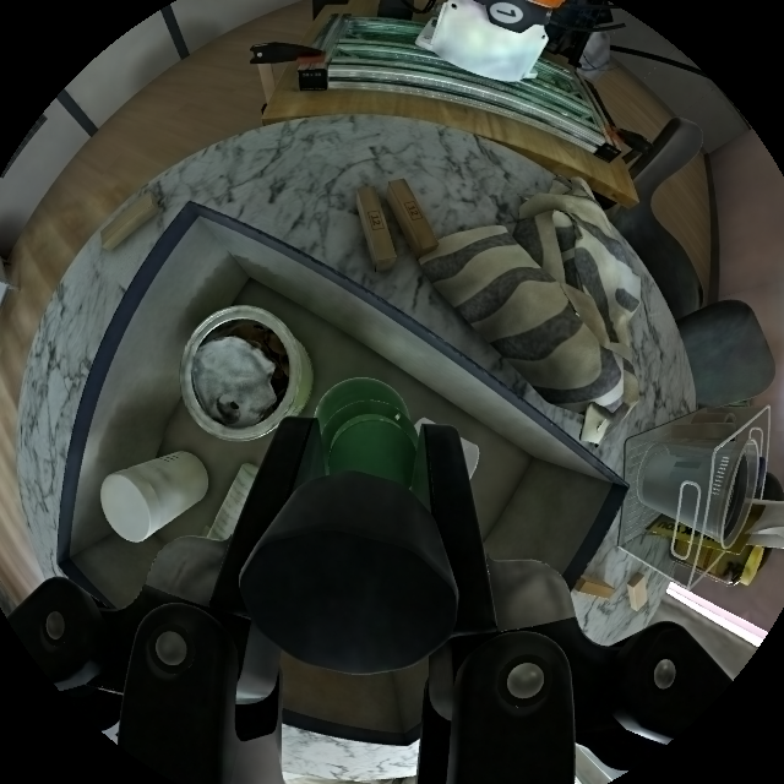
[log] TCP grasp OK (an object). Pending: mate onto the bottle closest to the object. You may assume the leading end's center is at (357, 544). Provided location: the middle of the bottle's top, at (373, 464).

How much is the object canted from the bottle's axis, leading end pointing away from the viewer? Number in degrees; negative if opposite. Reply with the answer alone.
-5

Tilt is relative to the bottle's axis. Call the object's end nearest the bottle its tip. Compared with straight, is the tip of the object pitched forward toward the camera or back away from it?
The tip is pitched forward toward the camera.

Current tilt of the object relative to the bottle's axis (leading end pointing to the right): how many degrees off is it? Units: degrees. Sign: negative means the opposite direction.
8

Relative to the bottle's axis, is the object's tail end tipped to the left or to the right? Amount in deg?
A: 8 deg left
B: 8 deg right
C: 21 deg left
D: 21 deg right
A

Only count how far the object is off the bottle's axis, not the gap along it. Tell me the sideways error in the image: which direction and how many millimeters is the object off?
Left, 4.8 mm

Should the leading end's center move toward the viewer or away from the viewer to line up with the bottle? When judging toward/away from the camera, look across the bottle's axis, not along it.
Toward

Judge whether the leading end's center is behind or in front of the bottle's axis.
Behind

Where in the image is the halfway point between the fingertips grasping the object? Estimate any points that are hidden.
(368, 454)

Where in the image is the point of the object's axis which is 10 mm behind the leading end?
(348, 591)

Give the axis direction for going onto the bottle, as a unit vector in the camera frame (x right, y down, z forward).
[-0.12, 0.01, 0.99]

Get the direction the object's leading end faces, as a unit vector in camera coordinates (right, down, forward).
[0.00, -0.10, 1.00]

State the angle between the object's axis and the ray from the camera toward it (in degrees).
34 deg

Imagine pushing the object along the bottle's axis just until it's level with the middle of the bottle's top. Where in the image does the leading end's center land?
(355, 487)

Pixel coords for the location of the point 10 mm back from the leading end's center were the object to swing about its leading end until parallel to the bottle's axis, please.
(359, 584)

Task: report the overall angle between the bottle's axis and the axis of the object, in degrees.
9 deg
